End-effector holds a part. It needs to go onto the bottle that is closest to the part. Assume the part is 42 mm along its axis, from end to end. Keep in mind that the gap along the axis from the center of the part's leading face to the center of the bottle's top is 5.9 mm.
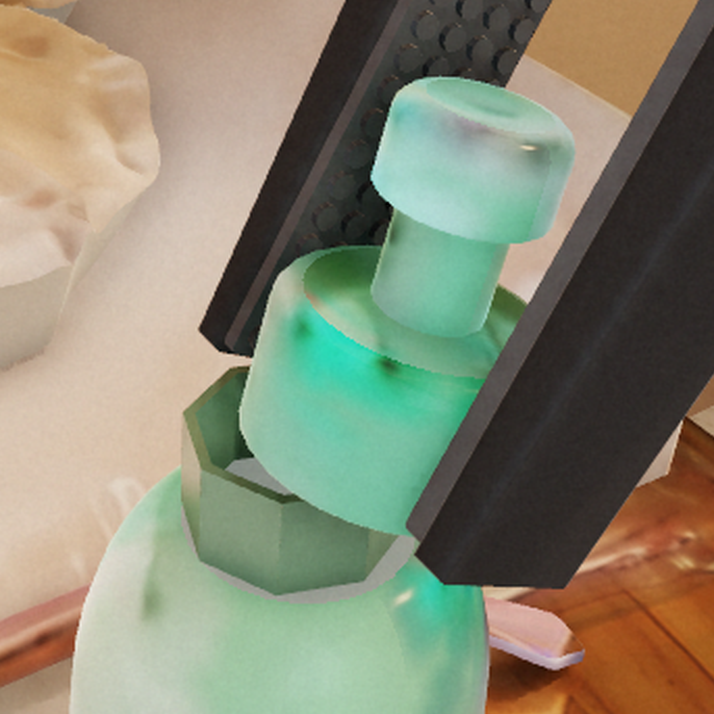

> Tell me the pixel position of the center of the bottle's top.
(297,426)

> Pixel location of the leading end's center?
(382,447)

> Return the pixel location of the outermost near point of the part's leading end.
(383,535)

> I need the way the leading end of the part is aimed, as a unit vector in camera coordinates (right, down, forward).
[-0.25, 0.89, 0.39]

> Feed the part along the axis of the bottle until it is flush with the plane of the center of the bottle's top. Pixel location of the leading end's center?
(378,486)

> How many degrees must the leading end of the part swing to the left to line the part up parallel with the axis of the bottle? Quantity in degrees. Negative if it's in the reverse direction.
-10

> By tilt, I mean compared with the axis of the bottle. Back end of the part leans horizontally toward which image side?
Right

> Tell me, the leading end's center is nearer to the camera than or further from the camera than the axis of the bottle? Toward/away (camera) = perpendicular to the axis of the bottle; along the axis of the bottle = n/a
Nearer

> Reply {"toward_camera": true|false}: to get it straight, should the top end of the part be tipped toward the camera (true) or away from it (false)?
{"toward_camera": true}

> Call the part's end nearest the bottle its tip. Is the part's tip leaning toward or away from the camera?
It's leaning toward the camera.

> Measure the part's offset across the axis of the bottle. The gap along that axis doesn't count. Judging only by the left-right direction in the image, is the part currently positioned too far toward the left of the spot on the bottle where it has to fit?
No
